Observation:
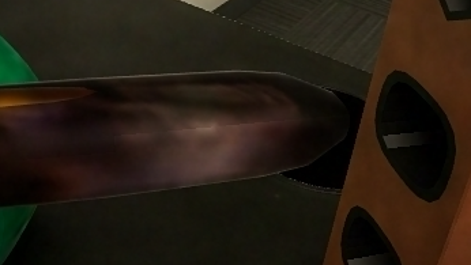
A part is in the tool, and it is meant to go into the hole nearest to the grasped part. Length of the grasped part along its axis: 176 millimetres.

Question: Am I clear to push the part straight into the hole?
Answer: No. Swing the part's back end 4° to the far side, pivoting on its leading end. Shift the part 0.0053 m toward the bottom of the picture and 0.0016 m to the near side. Then slide it straight in.
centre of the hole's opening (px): (412, 134)
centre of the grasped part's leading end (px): (335, 115)
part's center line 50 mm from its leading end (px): (76, 132)
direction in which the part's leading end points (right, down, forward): [0.86, -0.04, 0.51]
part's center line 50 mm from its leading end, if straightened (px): (72, 138)
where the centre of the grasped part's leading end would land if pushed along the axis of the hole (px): (405, 109)
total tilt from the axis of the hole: 4°
